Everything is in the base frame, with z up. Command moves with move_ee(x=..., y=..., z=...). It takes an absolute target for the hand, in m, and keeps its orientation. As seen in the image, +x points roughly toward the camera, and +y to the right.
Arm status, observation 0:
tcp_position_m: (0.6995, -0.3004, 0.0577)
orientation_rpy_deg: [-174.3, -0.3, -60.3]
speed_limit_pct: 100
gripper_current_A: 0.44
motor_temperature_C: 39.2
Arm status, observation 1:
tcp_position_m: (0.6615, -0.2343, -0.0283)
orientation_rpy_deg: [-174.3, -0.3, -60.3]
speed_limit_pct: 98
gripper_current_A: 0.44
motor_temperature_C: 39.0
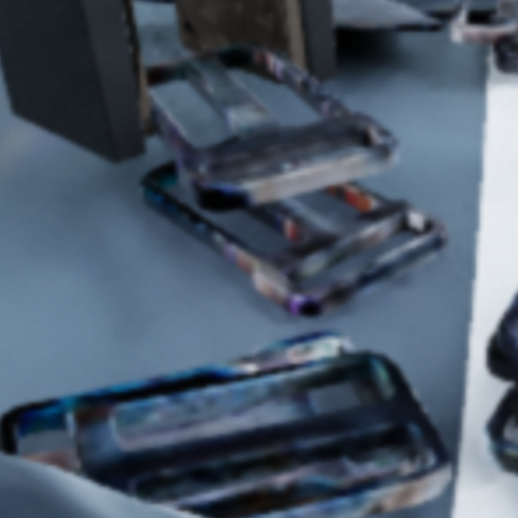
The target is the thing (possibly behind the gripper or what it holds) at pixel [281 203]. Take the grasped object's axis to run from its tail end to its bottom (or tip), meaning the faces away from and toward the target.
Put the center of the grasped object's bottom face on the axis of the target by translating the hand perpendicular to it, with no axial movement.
move_ee(x=0.6618, y=-0.2309, z=-0.0283)
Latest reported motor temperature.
39.0 C
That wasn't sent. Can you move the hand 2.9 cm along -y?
move_ee(x=0.6615, y=-0.2633, z=-0.0283)
